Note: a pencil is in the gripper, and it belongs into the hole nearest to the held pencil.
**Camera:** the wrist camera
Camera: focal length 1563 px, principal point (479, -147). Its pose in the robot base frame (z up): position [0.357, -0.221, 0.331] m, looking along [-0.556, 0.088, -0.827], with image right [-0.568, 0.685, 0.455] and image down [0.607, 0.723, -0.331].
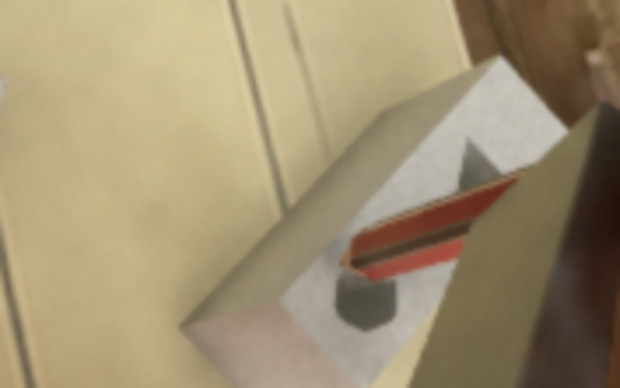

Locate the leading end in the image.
(341, 263)

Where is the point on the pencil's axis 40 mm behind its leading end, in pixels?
(438, 232)

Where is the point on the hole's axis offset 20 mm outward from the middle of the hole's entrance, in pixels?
(422, 281)

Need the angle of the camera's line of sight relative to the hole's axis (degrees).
24°

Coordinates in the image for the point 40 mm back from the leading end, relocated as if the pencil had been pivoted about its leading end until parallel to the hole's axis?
(459, 228)

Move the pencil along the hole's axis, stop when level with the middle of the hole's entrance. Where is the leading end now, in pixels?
(338, 264)

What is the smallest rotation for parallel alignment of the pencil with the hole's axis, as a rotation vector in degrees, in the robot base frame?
[-3, -3, 0]

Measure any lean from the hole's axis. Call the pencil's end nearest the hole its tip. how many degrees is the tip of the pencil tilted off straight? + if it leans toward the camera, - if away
-4°

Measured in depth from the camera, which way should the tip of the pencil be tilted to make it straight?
Toward the camera

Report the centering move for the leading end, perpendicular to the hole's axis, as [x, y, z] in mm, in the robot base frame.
[0.3, 6.4, 0.0]

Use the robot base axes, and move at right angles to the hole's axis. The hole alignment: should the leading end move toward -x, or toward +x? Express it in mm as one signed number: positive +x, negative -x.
0.3

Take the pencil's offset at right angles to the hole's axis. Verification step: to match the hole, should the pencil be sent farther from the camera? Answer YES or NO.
YES
